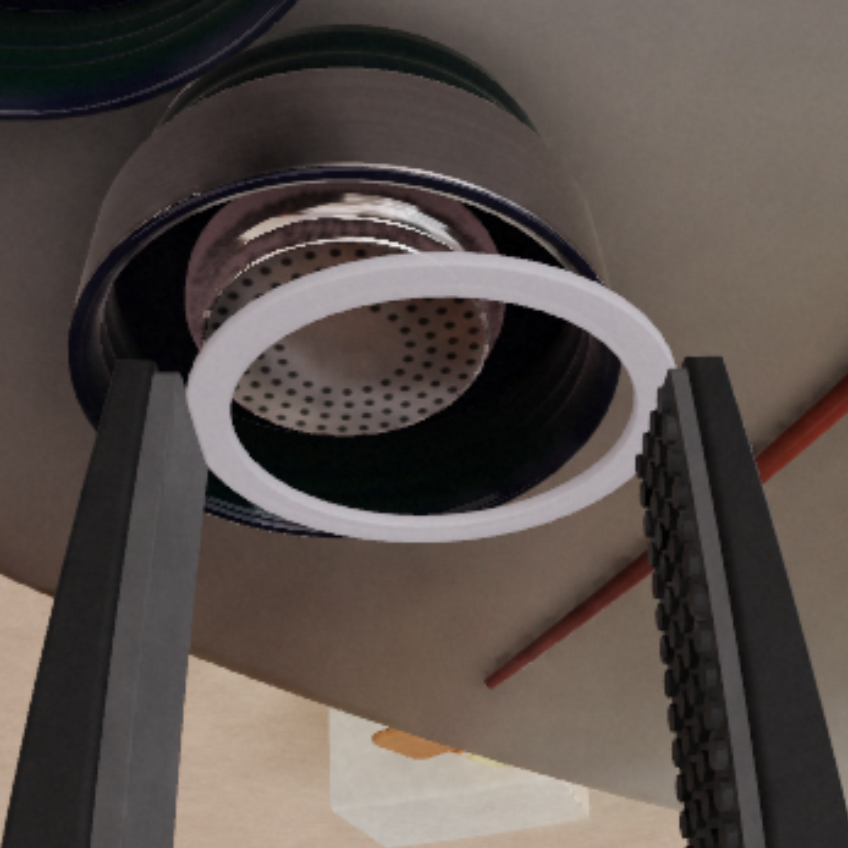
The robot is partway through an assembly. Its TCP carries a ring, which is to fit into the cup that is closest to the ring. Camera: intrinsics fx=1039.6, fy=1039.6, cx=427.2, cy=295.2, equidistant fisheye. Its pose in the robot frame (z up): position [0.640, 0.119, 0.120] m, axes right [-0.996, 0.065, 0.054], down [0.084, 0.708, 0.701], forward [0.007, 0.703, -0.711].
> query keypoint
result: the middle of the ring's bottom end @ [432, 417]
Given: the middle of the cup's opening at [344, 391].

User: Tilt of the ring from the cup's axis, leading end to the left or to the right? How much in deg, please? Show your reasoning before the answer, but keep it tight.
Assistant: Leading end at [432, 417]
10 mm back along its center line: [436, 489]
If it were straight, that would be at [437, 485]
The difference has a component of 1.7 px to the left
At about 8.78 px/mm, that's 1.7 / 8.78 = 0.2 mm
Its rear end leans asin(0.2 / 10) = 1° that way, so its leading end points to the right
Final answer: right, 1 deg
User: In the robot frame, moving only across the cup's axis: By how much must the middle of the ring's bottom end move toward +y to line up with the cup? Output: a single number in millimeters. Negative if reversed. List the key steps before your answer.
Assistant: Move to the right ≈ -10.5 mm, along [-1.00, 0.07, 0.00]
Move further from the camera ≈ -0.4 mm, along [0.07, 1.00, 0.00]
y: -10.5 × 0.07 + -0.4 × 1.0 = -1.1 mm
Final answer: -1.1
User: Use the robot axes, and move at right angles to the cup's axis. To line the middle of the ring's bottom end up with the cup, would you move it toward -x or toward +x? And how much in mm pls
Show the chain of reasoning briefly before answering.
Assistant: Move to the right ≈ -10.5 mm, along [-1.00, 0.07, 0.00]
Move further from the camera ≈ -0.4 mm, along [0.07, 1.00, 0.00]
x: -10.5 × -1.0 + -0.4 × 0.07 = 10.5 mm
Final answer: +x, 10.5 mm
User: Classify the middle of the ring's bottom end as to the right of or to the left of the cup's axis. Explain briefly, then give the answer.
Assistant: Leading end at [432, 417], cup at [344, 391]
Gap along the axis ≈ 4.2 mm
Pushed straight in, it lands at [430, 390]
Its miss has a component of 86.4 px to the right
Scale that way ≈ 8.2 px/mm
Offset = 86.4 / 8.2 = 10.5 mm
Final answer: right
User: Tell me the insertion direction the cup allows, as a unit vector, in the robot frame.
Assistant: [0.00, 0.00, -1.00]
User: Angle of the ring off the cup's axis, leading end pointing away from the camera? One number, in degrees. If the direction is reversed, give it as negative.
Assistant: -5
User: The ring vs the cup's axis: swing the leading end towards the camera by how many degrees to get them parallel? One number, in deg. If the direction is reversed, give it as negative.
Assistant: -5
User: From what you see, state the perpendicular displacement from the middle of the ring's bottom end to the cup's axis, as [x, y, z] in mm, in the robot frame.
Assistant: [10.5, -1.2, 0.0]
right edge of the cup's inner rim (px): [607, 380]
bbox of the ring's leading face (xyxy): [187, 248, 677, 531]
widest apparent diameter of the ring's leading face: 491 px
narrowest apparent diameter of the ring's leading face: 280 px
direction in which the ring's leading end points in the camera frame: [-0.03, -0.76, 0.65]
